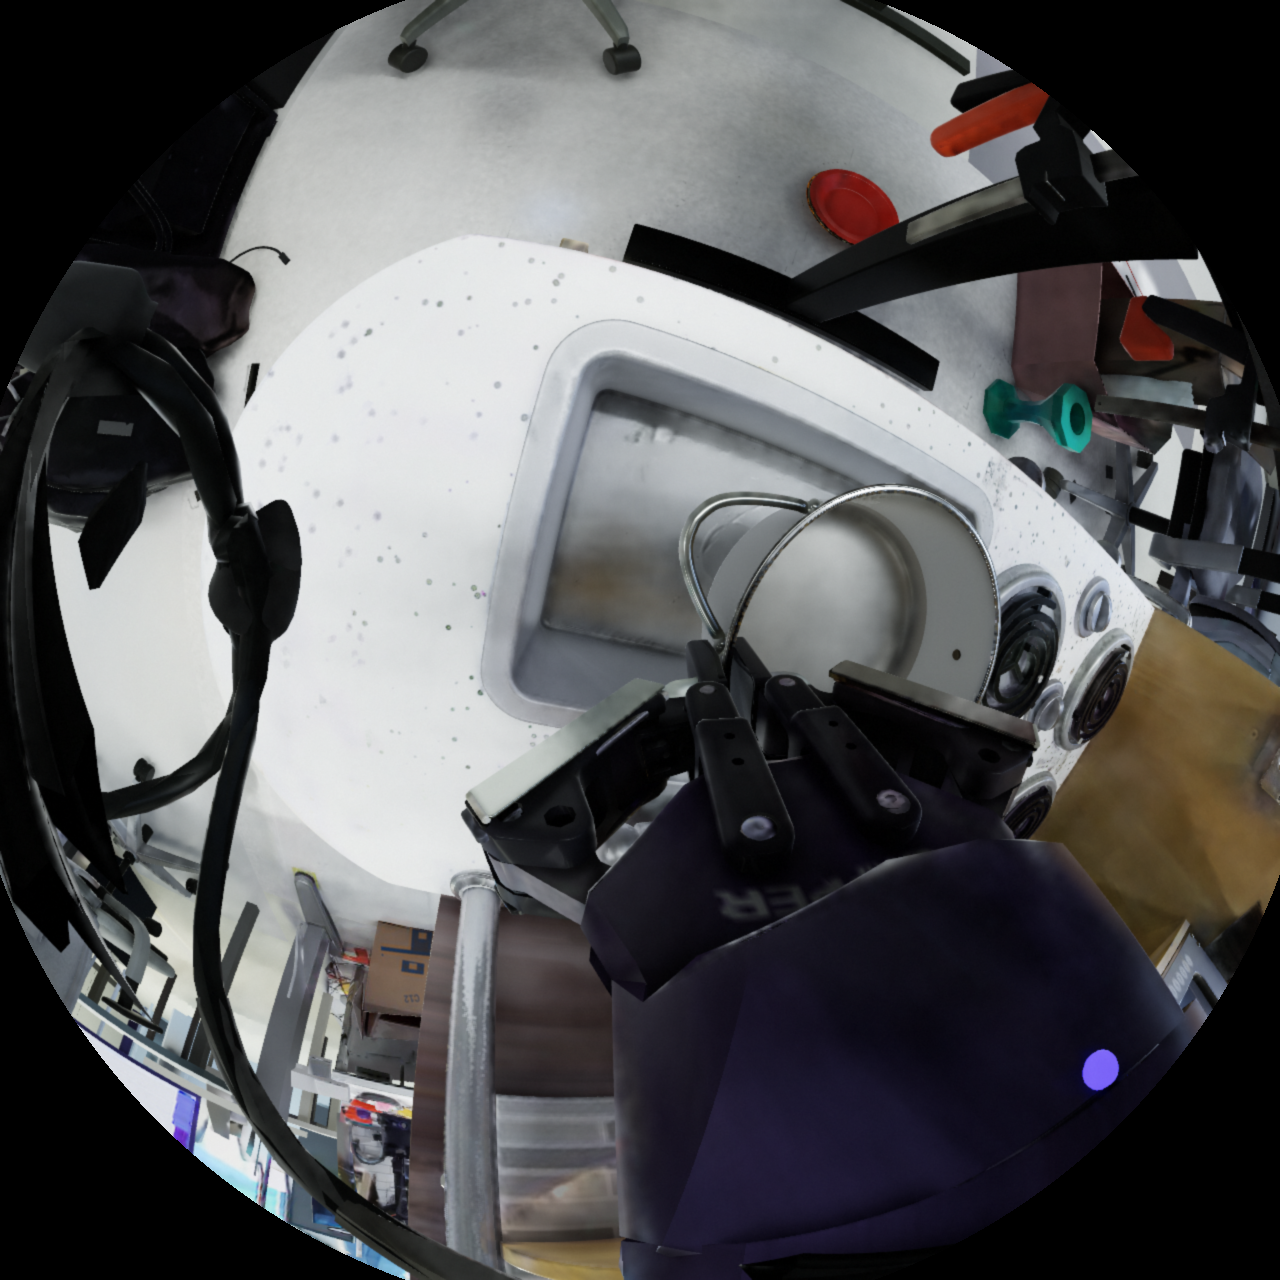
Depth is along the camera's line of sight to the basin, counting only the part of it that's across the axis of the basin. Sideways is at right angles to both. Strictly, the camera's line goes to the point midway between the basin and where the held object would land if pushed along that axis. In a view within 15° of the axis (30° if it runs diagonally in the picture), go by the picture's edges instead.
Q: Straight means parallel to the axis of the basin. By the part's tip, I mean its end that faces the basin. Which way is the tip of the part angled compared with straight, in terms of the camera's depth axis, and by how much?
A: Away from the camera, 6°
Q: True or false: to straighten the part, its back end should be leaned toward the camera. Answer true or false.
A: false
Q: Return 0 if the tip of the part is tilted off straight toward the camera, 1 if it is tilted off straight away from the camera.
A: 1
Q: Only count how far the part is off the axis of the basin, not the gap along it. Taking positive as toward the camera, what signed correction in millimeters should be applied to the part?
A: +20.2 mm
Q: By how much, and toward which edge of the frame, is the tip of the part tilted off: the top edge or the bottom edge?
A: 6° toward the bottom edge
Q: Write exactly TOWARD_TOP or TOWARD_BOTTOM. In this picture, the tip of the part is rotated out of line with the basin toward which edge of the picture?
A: TOWARD_BOTTOM
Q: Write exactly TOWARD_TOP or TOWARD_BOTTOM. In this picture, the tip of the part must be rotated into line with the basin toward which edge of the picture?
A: TOWARD_TOP
